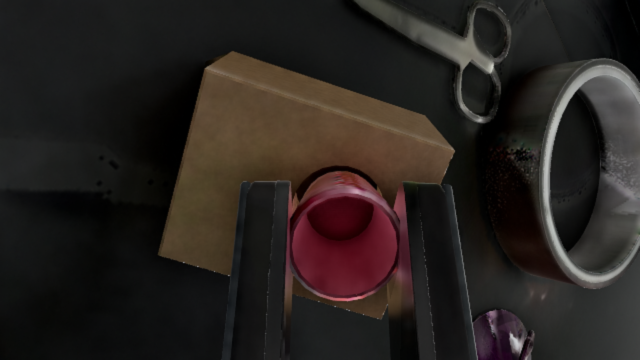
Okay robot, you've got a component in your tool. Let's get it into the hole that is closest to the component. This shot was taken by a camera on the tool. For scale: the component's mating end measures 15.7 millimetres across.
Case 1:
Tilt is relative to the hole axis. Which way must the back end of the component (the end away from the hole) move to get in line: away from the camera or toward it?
Away from the camera

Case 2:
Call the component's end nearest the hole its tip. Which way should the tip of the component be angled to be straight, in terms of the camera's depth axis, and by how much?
Toward the camera, 6°

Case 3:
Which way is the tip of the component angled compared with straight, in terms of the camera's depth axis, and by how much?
Away from the camera, 6°

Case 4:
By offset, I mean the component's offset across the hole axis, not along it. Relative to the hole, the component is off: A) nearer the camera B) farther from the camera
A
